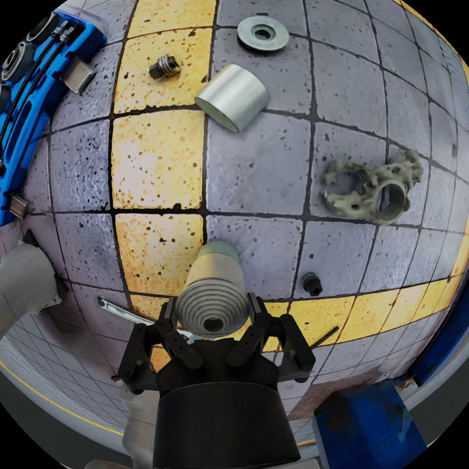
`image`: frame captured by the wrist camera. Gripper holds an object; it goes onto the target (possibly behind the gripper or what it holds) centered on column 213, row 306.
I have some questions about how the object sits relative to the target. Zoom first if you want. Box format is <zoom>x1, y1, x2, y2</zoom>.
<zoom>150, 270, 280, 400</zoom>
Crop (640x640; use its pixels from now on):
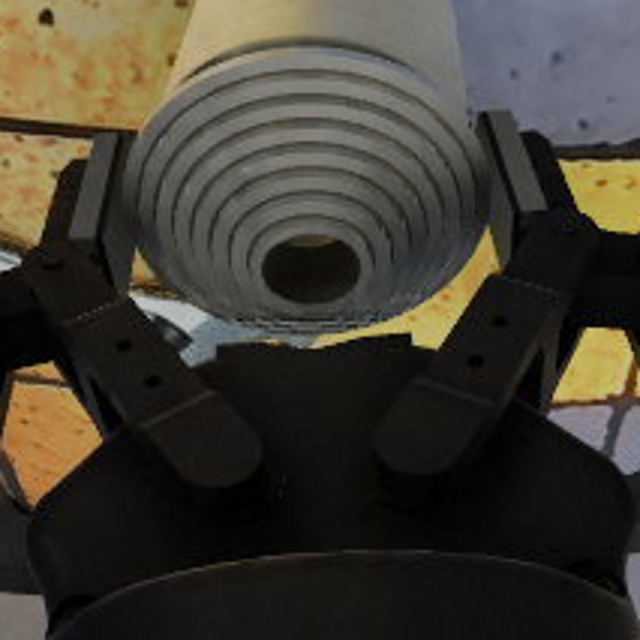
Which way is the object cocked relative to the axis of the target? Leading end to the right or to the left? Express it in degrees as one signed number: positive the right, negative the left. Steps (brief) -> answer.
Leading end at (307, 201)
20 mm back along its center line: (311, 266)
If it were straight, that would be at (301, 268)
The difference has a component of 9.8 px to the right
At about 5.34 px/mm, that's 9.8 / 5.34 = 1.8 mm
Its rear end leans asin(1.8 / 20) = 5° that way, so its leading end points to the left
=> -5
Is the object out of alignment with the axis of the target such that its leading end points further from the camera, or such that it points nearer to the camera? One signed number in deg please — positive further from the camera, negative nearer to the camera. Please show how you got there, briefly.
If it were straight, the object would be seen about 41° from end-on
It's seen about 39° from end-on
Its rear end leans 41 - 39 = 2° nearer to the camera, so its leading end points further from the camera
=> 2
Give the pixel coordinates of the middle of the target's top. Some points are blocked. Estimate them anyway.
(310, 178)
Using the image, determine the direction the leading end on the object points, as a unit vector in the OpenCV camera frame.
[-0.12, -0.30, 0.95]
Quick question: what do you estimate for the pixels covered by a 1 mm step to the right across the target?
4.8
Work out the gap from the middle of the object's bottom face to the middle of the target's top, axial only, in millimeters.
7.5
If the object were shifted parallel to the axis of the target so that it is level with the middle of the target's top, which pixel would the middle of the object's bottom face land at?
(309, 178)
